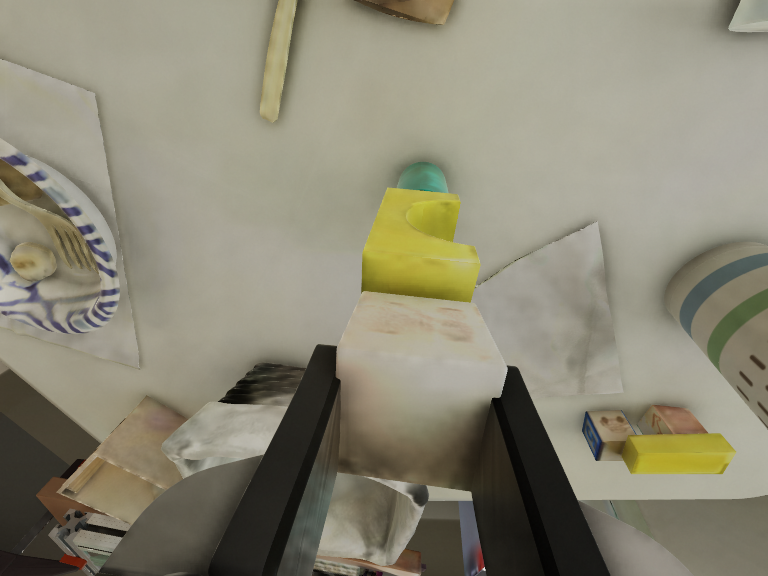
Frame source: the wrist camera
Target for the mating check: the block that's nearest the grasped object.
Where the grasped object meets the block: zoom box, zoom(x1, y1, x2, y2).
zoom(240, 160, 570, 490)
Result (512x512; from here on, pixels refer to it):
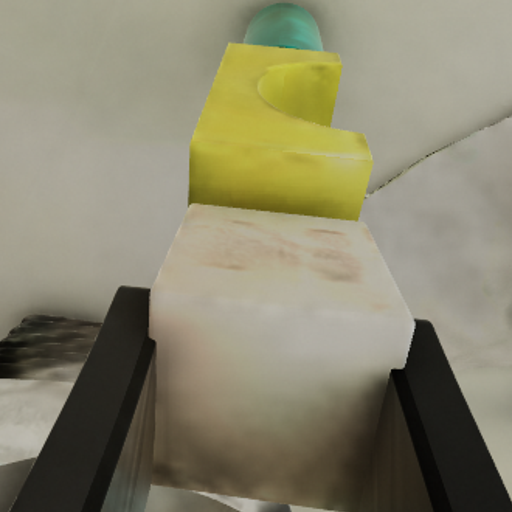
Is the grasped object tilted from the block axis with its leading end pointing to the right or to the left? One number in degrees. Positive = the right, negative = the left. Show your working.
Leading end at (267, 288)
20 mm back along its center line: (266, 365)
If it were straight, that would be at (262, 390)
The difference has a component of 3.0 px to the right
At about 7.54 px/mm, that's 3.0 / 7.54 = 0.4 mm
Its back end leans asin(0.4 / 20) = 1° that way, so its leading end points to the left
Final answer: -1
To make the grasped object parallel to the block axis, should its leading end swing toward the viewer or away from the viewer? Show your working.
If it were straight, the grasped object would be seen about 43° from end-on
It's seen about 30° from end-on
Its back end leans 43 - 30 = 13° toward the viewer, so its leading end points away from the viewer
Final answer: Toward
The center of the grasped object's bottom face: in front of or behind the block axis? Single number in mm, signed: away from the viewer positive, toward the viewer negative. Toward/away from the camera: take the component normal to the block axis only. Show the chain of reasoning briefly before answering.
Leading end at (267, 288), block at (270, 224)
Gap along the axis ≈ 7.7 mm
Pushed straight on, it lands at (268, 259)
Its miss has a component of 35.5 px away from the viewer
Scale that way ≈ 4.44 px/mm
Offset = 35.5 / 4.44 = 8.0 mm
Final answer: 8.0
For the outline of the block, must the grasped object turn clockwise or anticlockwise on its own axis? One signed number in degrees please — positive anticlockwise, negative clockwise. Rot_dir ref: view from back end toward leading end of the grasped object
0
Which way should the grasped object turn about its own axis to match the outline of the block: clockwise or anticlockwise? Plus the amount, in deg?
0°
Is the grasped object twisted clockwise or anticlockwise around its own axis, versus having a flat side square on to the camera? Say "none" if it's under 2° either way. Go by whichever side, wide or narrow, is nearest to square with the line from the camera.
Clockwise
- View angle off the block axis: 35°
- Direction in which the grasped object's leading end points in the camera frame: [0.09, -0.33, 0.94]
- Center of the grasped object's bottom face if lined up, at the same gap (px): (269, 251)
